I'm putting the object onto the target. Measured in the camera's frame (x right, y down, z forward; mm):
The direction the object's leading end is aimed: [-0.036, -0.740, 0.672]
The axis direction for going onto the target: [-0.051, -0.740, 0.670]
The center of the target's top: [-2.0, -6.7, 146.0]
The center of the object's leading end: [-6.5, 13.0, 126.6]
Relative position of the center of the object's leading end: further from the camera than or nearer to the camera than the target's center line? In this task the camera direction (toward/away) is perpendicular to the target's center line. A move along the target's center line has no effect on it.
Nearer

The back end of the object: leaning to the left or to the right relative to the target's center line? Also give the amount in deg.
1 degree left

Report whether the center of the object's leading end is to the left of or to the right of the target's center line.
Left
